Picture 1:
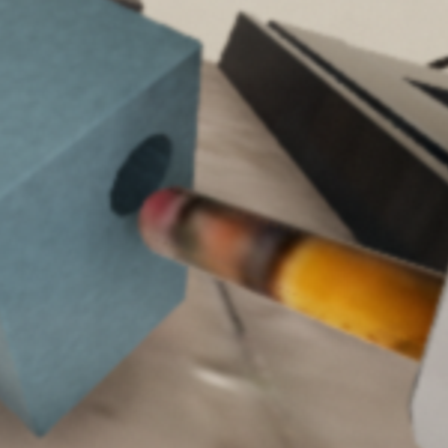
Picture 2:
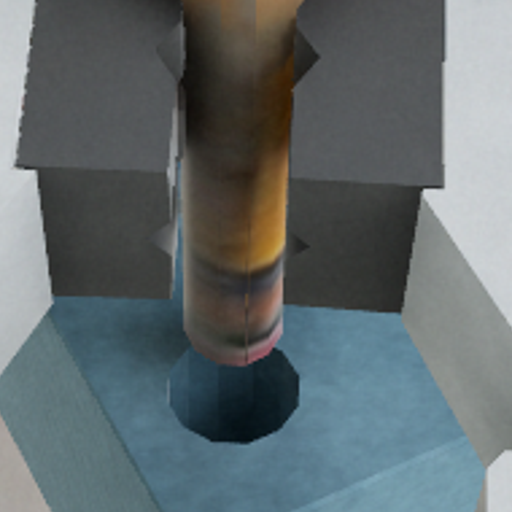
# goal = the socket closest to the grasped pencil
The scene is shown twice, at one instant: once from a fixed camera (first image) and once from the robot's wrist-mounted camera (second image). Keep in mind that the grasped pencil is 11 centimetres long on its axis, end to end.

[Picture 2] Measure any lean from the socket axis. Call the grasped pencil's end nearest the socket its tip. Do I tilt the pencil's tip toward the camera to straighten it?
Yes.
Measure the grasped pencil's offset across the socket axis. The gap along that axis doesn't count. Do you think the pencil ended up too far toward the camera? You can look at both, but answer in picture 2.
No
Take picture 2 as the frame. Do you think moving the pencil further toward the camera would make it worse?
No
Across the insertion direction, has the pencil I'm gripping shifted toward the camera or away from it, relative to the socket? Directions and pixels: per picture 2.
It has shifted away from the camera.
